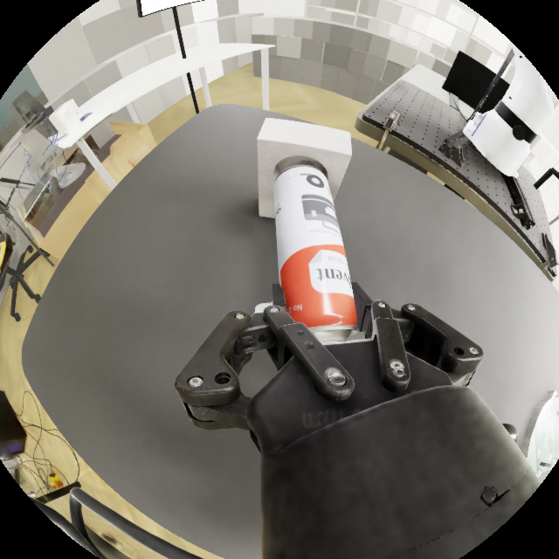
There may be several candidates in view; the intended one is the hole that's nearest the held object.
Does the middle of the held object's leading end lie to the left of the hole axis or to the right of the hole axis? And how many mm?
right, 0.9 mm
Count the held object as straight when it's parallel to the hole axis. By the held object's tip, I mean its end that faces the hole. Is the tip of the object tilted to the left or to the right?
The tip is tilted to the left.
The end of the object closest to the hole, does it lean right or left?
It leans left.
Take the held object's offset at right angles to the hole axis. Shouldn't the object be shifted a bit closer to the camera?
Yes
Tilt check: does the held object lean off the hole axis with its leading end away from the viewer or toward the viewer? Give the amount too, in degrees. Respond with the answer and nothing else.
away, 4°
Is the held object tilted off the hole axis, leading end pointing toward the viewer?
no
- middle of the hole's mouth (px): [300, 176]
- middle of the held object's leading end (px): [300, 184]
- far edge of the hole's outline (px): [298, 193]
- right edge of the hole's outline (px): [327, 181]
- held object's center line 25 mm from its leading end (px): [303, 203]
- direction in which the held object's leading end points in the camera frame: [-0.06, -0.91, 0.40]
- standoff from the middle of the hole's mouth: 9.3 mm
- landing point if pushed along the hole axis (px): [301, 178]
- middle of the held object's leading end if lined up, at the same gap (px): [299, 182]
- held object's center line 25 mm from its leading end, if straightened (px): [297, 204]
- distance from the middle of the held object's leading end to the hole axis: 2.8 mm
